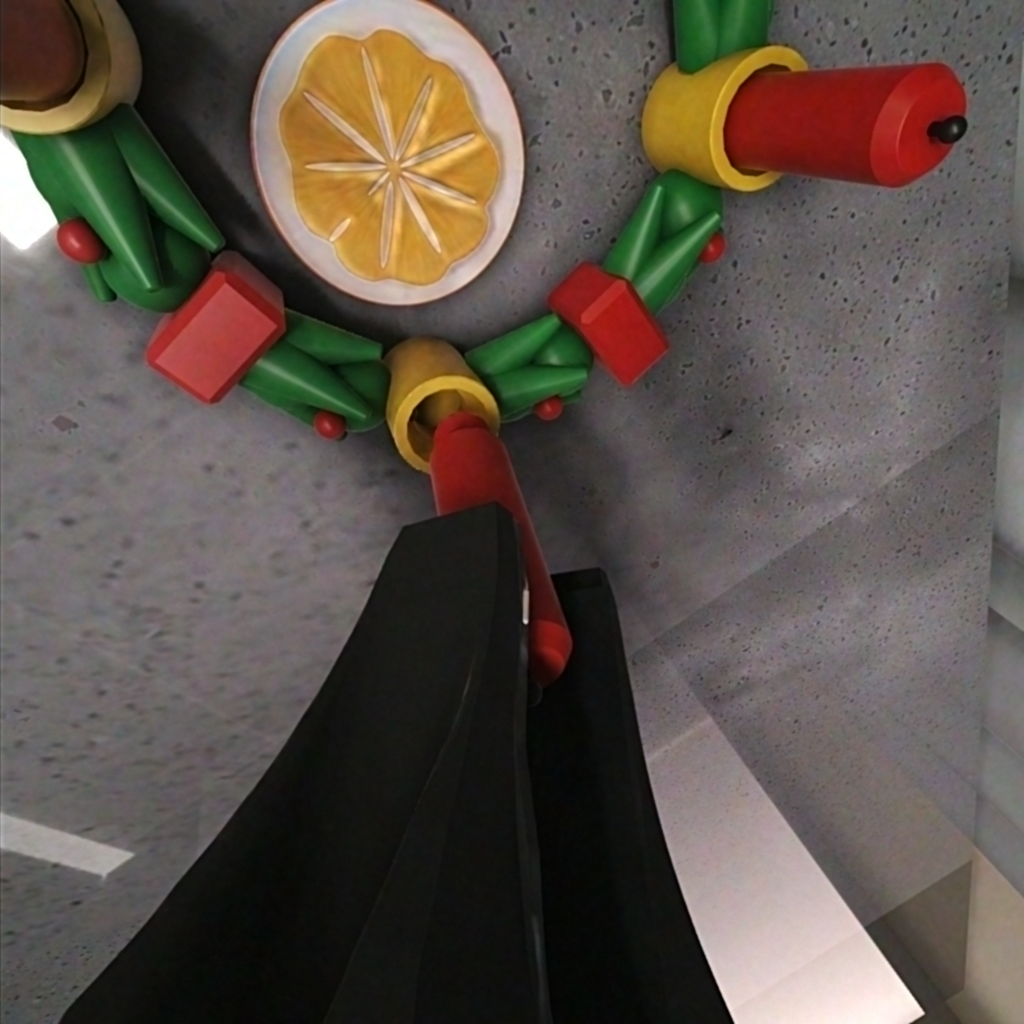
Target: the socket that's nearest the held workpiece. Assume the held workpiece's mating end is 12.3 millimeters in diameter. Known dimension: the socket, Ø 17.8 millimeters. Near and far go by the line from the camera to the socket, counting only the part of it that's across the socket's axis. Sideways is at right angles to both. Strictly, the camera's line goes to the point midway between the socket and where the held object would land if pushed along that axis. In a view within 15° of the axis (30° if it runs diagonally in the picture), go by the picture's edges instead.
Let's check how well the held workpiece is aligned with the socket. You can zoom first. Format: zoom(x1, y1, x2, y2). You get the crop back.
zoom(360, 340, 550, 530)
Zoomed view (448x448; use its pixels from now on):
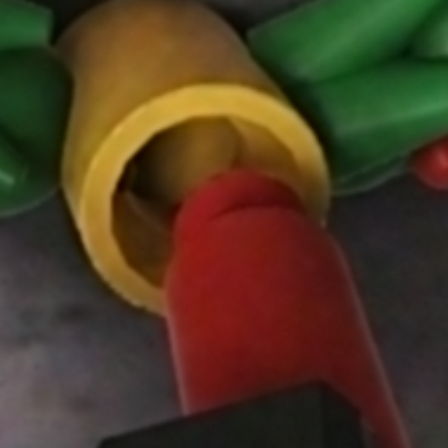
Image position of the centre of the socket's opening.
[209, 208]
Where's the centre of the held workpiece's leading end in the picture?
[239, 220]
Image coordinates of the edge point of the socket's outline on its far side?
[252, 281]
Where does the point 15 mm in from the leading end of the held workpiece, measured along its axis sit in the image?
[264, 319]
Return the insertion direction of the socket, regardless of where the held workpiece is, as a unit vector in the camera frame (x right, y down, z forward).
[-0.32, -0.54, 0.78]
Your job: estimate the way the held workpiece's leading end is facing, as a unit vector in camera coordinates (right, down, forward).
[-0.21, -0.65, 0.73]
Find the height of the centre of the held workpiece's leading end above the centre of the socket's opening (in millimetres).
3.9
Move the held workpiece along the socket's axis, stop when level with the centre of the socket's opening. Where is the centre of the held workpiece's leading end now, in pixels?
[228, 202]
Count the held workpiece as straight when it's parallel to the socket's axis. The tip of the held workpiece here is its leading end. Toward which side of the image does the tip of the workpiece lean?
Right
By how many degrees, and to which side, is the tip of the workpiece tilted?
9.2° to the right
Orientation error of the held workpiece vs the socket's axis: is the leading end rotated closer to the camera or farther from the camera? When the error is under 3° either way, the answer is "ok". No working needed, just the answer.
Closer
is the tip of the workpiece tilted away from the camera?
no
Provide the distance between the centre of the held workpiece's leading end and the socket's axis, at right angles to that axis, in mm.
1.9
